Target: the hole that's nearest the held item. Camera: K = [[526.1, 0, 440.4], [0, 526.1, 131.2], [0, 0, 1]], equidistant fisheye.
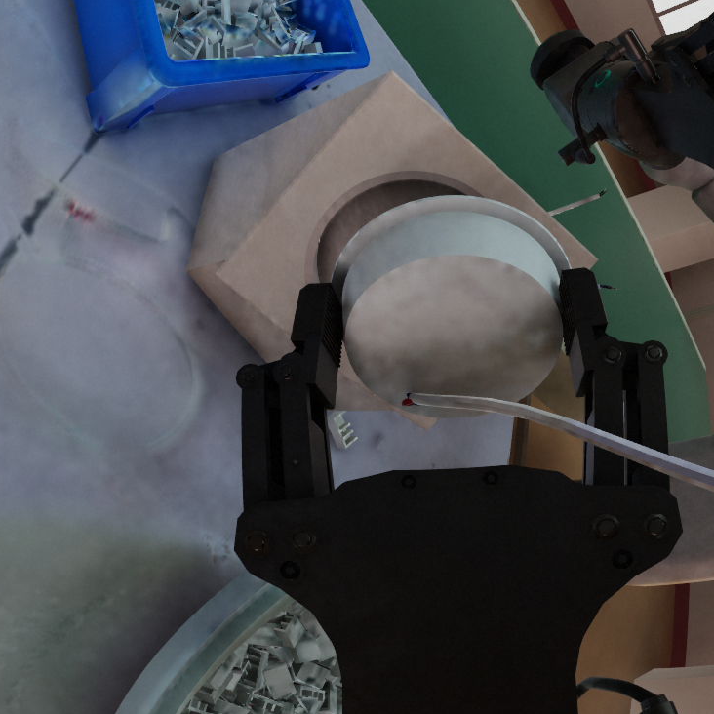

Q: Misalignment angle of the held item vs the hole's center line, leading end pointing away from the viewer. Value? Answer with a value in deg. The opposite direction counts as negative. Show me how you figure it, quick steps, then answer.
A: If it were straight, the held item would be seen about 25° from end-on
It's seen about 36° from end-on
Its rear end leans 36 - 25 = 11° away from the viewer, so its leading end points toward the viewer
=> -11
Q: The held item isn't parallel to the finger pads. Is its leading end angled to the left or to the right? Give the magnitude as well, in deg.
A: left, 1 deg
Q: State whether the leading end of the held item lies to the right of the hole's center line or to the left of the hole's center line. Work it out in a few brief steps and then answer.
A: Leading end at (452, 304), hole at (411, 276)
Gap along the axis ≈ 45.0 mm
Pushed straight in, it lands at (437, 257)
Its miss has a component of 29.1 px to the right
Scale that way ≈ 2.62 px/mm
Offset = 29.1 / 2.62 = 11.1 mm
=> right
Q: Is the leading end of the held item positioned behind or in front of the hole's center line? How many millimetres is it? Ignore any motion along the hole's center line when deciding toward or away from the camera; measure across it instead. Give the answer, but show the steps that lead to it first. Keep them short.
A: Leading end at (452, 304), hole at (411, 276)
Gap along the axis ≈ 45.0 mm
Pushed straight in, it lands at (437, 257)
Its miss has a component of 13.1 px toward the viewer
Scale that way ≈ 2.43 px/mm
Offset = 13.1 / 2.43 = 5.4 mm
=> in front, 5.4 mm
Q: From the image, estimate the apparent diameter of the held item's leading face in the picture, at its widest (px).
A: 243 px
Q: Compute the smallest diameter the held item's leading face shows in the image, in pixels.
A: 196 px
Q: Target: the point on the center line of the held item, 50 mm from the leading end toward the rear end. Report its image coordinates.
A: (459, 430)
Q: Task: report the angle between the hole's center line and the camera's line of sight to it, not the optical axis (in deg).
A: 21 deg
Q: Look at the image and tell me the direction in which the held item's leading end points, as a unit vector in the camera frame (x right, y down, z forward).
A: [-0.01, -0.29, 0.96]
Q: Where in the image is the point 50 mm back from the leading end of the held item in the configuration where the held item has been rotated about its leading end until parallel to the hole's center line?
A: (481, 395)
